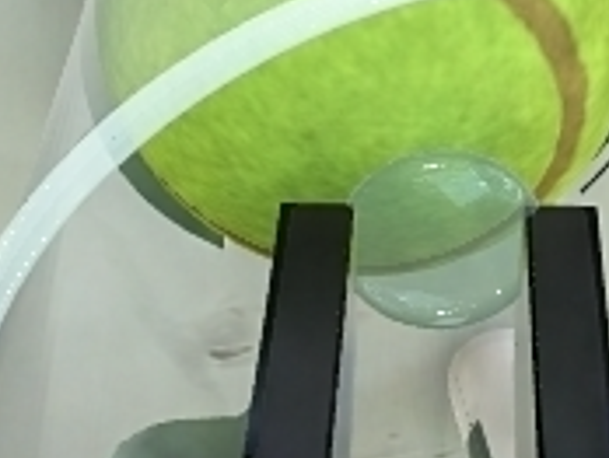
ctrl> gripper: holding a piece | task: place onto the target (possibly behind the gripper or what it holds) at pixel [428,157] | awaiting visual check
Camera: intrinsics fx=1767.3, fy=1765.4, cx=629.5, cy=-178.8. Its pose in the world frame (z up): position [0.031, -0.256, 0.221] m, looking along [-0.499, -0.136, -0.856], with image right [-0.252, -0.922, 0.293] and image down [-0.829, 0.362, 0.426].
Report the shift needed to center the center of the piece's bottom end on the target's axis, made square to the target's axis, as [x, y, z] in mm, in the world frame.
[2.0, -0.8, 0.0]
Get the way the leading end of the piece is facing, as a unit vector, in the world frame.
[-0.08, -0.20, -0.98]
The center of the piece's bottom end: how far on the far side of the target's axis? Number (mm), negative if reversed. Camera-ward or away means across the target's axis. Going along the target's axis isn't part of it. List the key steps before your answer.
Leading end at (442,221), target at (428,157)
Gap along the axis ≈ 8.0 mm
Pushed straight on, it lands at (426,174)
Its miss has a component of 15.7 px farther from the camera
Scale that way ≈ 7.56 px/mm
Offset = 15.7 / 7.56 = 2.1 mm
Answer: 2.1
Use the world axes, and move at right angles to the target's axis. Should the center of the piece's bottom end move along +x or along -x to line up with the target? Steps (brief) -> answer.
Move right ≈ 0.7 mm, along [-0.06, -1.00, 0.00]
Move farther from the camera ≈ -2.1 mm, along [-1.00, 0.06, 0.00]
x: 0.7 × -0.06 + -2.1 × -1.0 = 2.1 mm
Answer: +x
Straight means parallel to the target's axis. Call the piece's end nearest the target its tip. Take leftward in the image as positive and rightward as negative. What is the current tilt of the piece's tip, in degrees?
-12°
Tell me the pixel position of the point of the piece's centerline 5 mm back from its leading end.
(441,253)
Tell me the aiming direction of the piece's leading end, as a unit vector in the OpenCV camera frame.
[-0.08, -0.42, 0.90]
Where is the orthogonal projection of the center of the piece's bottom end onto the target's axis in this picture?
(443,203)
